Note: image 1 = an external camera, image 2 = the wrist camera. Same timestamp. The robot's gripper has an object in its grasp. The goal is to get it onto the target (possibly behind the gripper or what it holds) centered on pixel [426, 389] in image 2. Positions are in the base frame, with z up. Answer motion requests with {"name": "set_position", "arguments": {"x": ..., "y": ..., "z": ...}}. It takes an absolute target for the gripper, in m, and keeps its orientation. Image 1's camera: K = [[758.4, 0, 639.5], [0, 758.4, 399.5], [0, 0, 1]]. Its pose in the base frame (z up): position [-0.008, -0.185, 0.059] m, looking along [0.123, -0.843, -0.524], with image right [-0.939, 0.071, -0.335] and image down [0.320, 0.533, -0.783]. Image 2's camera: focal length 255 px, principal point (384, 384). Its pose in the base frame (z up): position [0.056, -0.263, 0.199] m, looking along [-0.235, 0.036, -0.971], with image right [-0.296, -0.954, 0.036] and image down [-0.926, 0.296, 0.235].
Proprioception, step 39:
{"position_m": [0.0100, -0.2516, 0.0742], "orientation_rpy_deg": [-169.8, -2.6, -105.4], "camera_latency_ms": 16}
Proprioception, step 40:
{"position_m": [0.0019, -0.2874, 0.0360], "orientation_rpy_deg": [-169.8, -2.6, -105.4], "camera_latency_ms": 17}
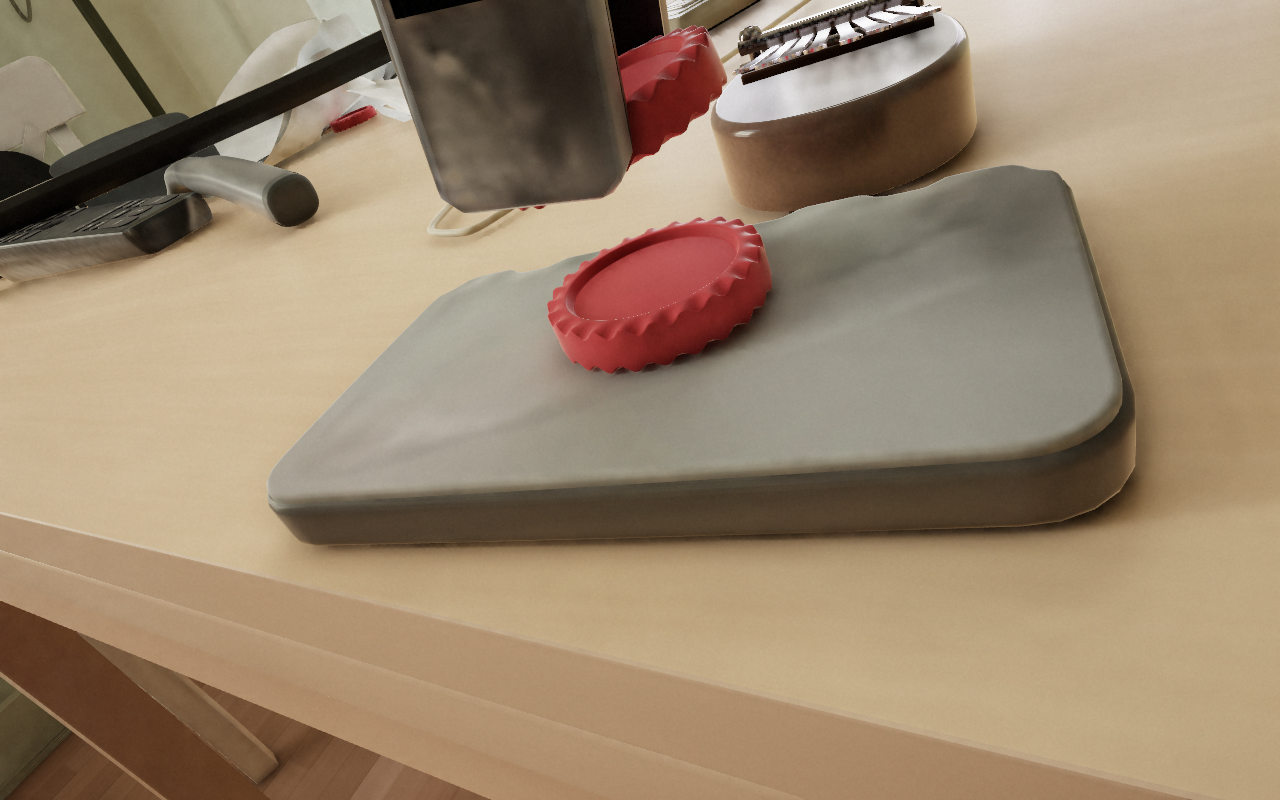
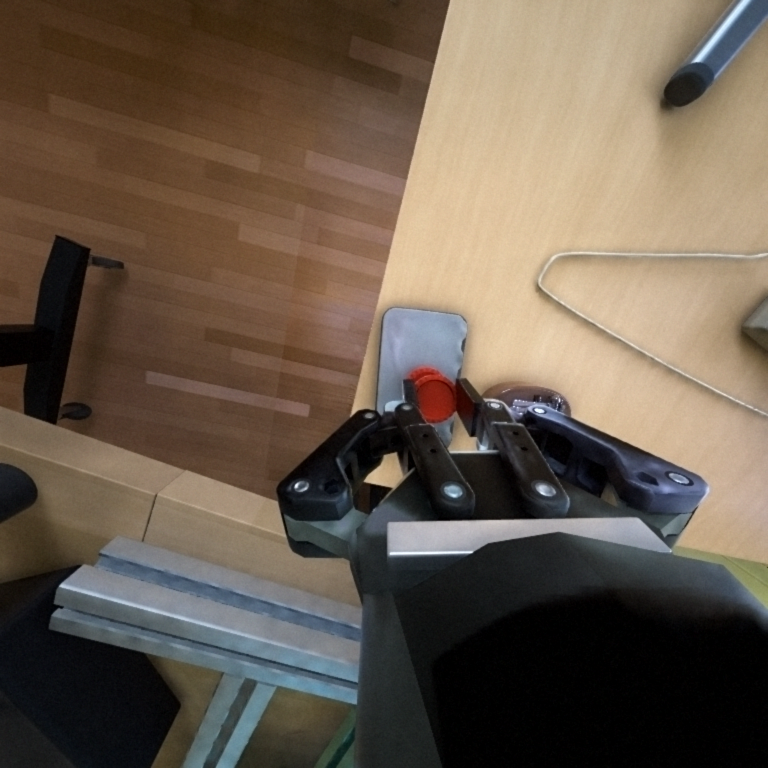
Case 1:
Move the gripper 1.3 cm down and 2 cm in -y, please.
{"name": "set_position", "arguments": {"x": 0.0019, "y": -0.3074, "z": 0.0230}}
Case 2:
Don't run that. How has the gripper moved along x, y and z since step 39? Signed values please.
[-0.0081, -0.0358, -0.0382]
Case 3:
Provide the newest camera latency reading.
17 ms
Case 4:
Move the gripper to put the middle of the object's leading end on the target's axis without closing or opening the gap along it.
{"name": "set_position", "arguments": {"x": 0.0035, "y": -0.2868, "z": 0.0360}}
